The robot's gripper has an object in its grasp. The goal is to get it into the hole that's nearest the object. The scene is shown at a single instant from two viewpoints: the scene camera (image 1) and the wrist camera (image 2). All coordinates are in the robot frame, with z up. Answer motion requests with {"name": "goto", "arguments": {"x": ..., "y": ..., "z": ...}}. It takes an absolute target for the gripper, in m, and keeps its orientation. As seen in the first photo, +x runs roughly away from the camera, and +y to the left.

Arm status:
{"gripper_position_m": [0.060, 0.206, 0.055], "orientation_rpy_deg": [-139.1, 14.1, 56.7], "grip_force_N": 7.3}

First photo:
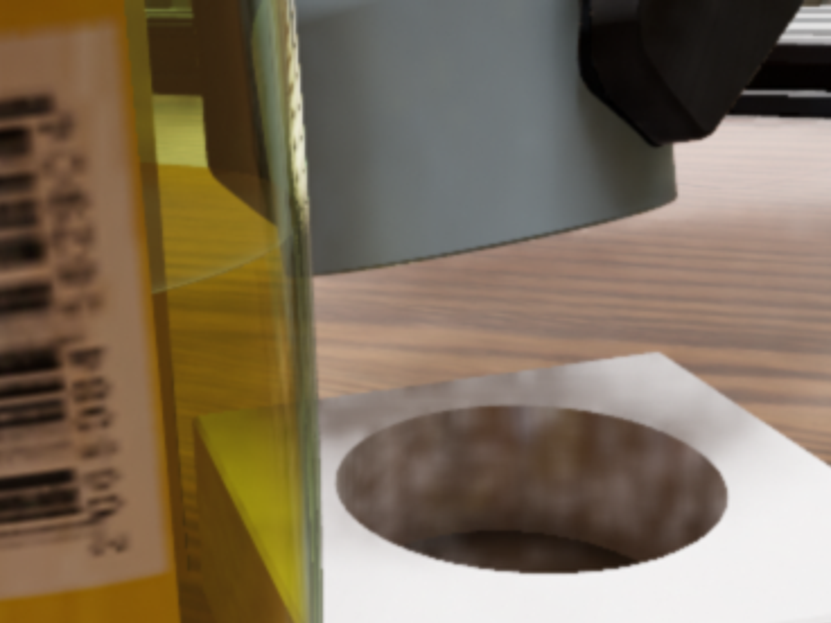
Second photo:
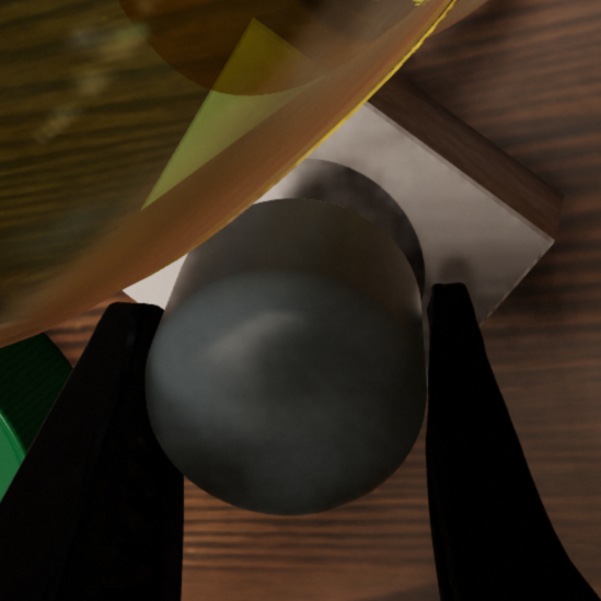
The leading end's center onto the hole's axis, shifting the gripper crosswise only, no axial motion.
{"name": "goto", "arguments": {"x": 0.059, "y": 0.200, "z": 0.055}}

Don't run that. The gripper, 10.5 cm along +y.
{"name": "goto", "arguments": {"x": 0.060, "y": 0.311, "z": 0.055}}
